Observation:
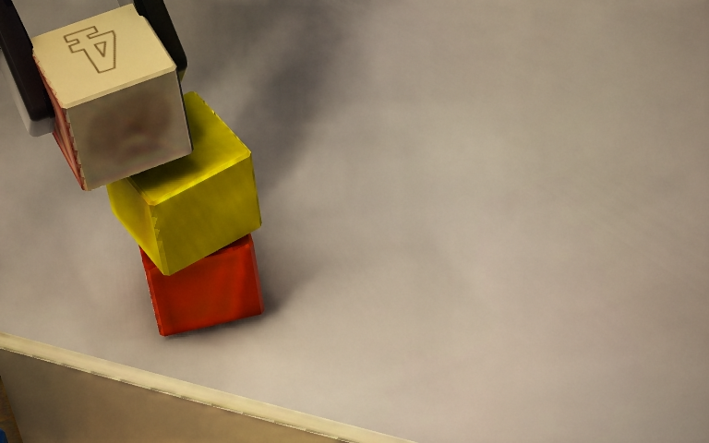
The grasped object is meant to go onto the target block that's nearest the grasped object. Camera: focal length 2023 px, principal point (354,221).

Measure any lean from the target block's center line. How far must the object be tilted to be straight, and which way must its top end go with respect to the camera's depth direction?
2 degrees, top end toward the camera
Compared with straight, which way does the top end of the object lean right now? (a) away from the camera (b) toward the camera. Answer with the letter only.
a
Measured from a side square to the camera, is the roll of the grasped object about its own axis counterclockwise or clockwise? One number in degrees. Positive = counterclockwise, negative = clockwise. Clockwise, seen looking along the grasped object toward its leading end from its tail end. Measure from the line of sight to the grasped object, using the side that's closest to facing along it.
11
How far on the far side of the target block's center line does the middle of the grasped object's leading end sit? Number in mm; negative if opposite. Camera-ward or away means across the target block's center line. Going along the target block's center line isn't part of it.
-0.1
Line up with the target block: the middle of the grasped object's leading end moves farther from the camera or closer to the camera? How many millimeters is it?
Farther, 0.1 mm
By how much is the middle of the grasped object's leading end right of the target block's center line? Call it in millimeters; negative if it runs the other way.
-12.6
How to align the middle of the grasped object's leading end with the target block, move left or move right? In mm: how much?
Right, 12.6 mm
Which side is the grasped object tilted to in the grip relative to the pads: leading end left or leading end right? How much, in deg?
0°
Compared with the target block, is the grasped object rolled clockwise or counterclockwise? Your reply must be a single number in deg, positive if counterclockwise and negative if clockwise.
-9
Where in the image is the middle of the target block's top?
(172,144)
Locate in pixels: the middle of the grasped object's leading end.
(120,139)
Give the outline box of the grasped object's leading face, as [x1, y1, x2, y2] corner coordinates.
[46, 86, 195, 195]
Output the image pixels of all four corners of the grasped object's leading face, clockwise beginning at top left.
(46,125), (153,86), (195,154), (84,195)
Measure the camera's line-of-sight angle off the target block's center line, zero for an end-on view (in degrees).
46°
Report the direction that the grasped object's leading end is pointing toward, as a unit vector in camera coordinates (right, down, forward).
[0.09, 0.71, 0.70]
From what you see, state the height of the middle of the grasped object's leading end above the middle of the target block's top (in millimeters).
5.6 mm
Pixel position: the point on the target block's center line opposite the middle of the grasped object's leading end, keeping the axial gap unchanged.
(169,129)
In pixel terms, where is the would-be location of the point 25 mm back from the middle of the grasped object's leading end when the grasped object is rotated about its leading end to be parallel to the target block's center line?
(103,66)
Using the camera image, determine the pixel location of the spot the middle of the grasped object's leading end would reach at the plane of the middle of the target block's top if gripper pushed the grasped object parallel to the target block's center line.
(123,155)
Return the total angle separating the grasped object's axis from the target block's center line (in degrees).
2°
